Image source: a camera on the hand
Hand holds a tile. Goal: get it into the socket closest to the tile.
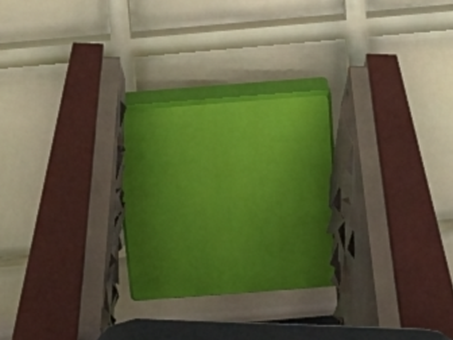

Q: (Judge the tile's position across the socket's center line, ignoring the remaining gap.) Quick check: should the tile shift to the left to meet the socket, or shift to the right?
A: It should shift to the right.

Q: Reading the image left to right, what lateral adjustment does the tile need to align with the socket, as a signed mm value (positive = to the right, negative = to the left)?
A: +3 mm

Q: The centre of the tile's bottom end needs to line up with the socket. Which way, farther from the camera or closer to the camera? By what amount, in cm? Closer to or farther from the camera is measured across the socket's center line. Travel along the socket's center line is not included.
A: Closer, 0.3 cm

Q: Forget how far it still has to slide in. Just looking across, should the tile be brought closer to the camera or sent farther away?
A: closer

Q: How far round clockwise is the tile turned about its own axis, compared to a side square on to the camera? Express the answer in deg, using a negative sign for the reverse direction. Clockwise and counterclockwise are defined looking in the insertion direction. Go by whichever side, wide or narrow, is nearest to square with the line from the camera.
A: -1

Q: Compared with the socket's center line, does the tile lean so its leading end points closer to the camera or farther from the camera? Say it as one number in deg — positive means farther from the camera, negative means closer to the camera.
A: -6

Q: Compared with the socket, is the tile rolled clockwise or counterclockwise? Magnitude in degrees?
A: Counterclockwise, 1°

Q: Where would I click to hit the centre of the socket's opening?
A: (246, 148)

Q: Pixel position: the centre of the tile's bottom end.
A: (227, 183)

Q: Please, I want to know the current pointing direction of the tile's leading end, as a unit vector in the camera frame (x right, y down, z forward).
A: [0.00, -0.30, 0.95]

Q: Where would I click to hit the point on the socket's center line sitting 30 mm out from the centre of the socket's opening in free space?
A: (255, 244)

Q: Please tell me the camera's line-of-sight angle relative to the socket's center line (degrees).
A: 19°

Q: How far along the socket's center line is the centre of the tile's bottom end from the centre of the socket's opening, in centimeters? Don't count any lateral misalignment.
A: 0.3 cm

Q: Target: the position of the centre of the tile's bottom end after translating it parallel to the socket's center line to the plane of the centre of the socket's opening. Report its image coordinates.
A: (227, 173)
